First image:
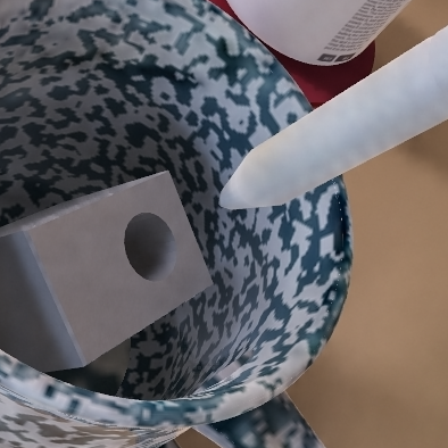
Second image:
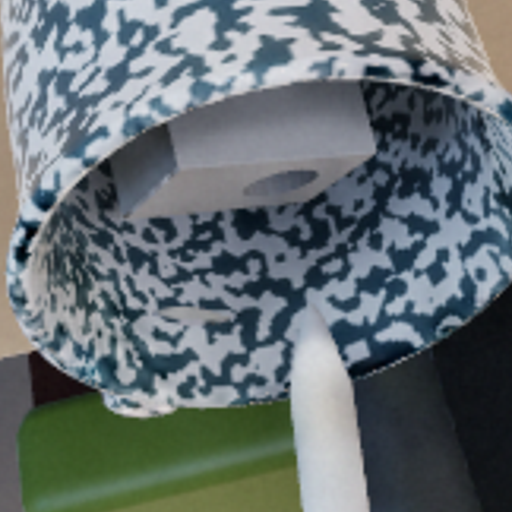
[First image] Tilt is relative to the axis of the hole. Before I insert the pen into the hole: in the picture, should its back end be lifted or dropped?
Dropped
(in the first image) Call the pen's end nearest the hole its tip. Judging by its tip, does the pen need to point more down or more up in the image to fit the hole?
up
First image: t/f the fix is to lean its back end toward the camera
false
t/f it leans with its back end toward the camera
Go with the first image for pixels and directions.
true
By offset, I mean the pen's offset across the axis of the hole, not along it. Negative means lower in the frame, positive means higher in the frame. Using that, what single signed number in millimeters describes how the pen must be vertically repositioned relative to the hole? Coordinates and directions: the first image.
-4.8 mm
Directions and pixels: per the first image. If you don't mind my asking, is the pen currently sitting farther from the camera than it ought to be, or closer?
closer
